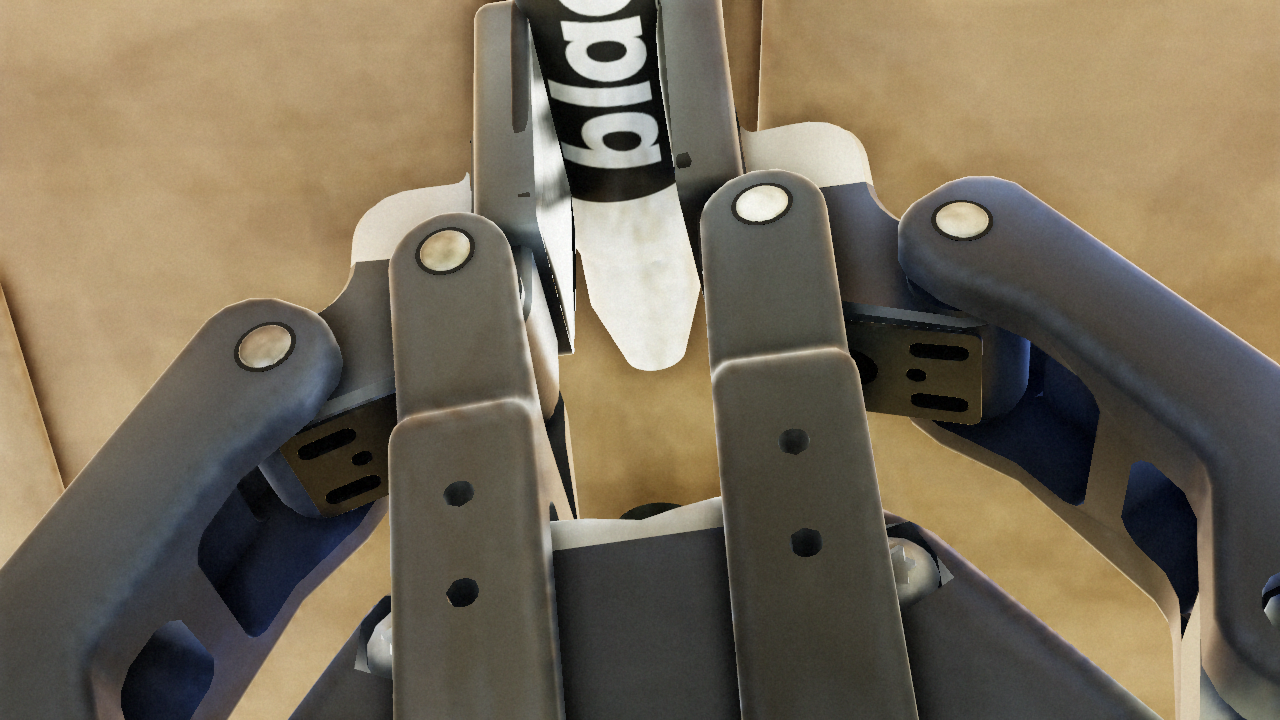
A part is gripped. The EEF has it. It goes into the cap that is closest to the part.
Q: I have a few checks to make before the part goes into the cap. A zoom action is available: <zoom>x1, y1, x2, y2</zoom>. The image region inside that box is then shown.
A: <zoom>360, 0, 1030, 670</zoom>
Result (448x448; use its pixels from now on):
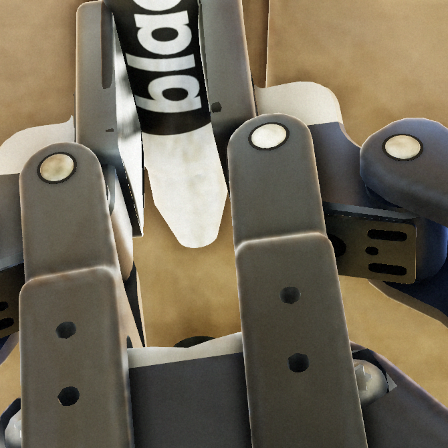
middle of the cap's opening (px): (203, 359)
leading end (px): (197, 235)
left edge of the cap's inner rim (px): (169, 357)
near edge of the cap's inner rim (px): (202, 382)
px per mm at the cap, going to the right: 4.6
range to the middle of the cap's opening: 21.2 cm
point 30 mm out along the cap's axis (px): (209, 245)
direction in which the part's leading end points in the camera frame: [0.15, 0.79, 0.59]
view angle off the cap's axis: 48°
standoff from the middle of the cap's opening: 31.0 mm
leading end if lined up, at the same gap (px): (210, 241)
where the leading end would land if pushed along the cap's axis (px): (191, 352)
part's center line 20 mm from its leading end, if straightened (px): (202, 147)

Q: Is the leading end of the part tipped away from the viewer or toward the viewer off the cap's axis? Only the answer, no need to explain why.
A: away

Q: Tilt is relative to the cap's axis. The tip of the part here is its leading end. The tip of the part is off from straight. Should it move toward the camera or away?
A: toward

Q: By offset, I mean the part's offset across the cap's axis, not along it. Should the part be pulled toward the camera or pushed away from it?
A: pulled

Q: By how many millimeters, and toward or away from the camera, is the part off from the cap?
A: 1.9 mm away from the camera.

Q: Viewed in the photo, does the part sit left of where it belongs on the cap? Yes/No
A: Yes

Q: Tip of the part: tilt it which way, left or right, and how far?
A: 10° to the left
